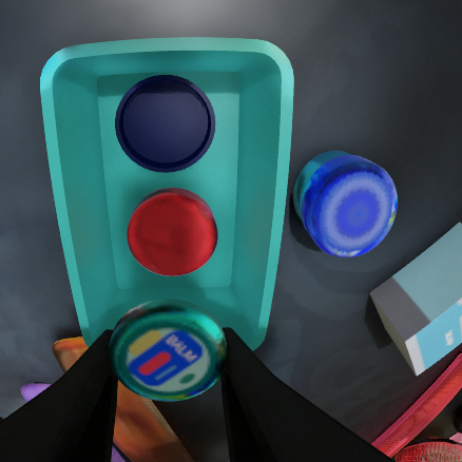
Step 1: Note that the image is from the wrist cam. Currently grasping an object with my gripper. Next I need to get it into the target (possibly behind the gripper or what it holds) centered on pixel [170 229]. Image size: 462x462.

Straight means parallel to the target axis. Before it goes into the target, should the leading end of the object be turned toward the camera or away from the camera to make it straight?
toward

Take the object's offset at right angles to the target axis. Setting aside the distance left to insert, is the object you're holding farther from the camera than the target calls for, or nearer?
Farther

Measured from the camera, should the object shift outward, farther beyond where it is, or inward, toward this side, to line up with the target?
Inward

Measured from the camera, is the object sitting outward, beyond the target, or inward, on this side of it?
Outward
